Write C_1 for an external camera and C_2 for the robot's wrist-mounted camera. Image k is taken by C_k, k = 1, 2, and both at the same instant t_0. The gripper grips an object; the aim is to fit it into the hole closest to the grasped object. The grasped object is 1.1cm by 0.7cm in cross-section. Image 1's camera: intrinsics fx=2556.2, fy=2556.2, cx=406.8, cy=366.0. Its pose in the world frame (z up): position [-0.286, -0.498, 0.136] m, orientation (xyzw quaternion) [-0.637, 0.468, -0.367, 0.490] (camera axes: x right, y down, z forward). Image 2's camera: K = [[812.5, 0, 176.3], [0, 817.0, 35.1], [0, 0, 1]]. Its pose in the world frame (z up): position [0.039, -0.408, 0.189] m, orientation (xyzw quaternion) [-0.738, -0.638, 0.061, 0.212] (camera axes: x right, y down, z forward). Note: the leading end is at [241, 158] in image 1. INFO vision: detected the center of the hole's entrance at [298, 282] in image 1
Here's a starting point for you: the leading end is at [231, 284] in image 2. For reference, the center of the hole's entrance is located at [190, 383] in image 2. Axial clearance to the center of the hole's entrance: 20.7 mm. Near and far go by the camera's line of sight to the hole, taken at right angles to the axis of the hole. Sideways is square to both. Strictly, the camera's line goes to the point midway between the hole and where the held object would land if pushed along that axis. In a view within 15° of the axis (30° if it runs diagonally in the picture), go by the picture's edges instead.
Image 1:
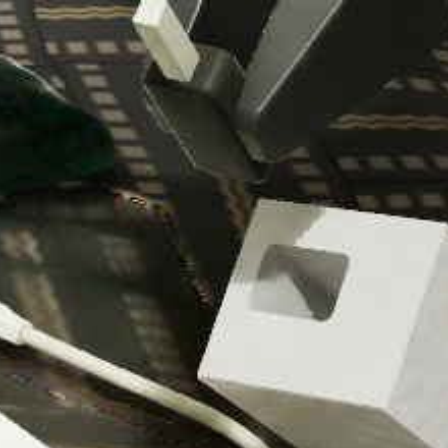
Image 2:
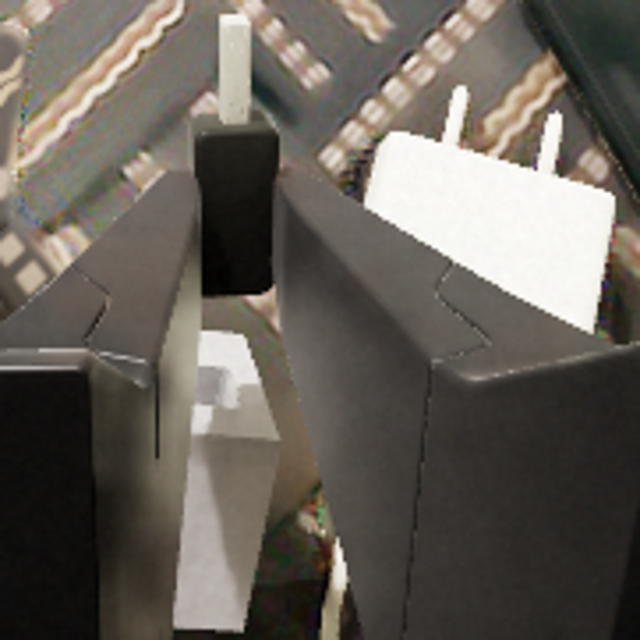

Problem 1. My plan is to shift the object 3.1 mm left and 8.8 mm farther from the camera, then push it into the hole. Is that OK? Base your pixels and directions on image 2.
Not yet. Tilt the object's back end 9 deg right and 9 deg farther from the camera, pivoting on its leading end. Then make that move, and slide it straight in.

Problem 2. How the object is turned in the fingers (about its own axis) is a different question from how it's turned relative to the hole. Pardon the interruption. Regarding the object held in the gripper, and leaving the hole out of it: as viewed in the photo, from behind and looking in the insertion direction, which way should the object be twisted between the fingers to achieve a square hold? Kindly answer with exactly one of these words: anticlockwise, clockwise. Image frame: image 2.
clockwise

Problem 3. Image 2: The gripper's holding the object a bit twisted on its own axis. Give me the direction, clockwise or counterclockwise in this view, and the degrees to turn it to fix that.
Clockwise, 4°

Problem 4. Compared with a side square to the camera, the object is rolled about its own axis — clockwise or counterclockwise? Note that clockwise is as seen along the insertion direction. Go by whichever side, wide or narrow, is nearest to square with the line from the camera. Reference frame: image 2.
Counterclockwise
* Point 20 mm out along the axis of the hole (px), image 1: [227, 224]
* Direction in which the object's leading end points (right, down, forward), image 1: [0.24, 0.43, 0.87]
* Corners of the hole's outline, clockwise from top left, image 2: [141, 359], [231, 368], [243, 408], [146, 399]
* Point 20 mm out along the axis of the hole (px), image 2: [213, 258]
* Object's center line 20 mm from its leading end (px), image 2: [233, 147]
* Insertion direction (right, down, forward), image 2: [-0.17, 0.97, 0.15]
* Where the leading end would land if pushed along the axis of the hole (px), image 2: [204, 423]
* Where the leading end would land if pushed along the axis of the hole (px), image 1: [313, 221]

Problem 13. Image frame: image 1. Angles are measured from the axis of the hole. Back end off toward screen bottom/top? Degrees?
Toward screen top, 10°

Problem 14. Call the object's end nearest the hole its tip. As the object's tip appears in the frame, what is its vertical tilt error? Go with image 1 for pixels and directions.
Tip tilted down
